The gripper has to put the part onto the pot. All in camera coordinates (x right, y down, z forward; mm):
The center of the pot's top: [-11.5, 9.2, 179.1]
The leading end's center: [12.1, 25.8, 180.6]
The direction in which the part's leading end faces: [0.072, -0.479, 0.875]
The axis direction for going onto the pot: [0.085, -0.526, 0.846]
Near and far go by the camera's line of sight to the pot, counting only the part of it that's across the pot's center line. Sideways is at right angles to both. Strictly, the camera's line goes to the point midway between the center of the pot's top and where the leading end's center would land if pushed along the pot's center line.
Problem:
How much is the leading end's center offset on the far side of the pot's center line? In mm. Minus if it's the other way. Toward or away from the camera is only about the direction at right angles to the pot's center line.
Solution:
12.2

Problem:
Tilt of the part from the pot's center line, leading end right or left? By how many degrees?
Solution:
Left, 0.4 deg

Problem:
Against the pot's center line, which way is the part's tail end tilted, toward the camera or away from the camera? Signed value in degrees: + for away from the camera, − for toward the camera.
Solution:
-3.2

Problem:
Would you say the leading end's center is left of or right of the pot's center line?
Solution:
Right
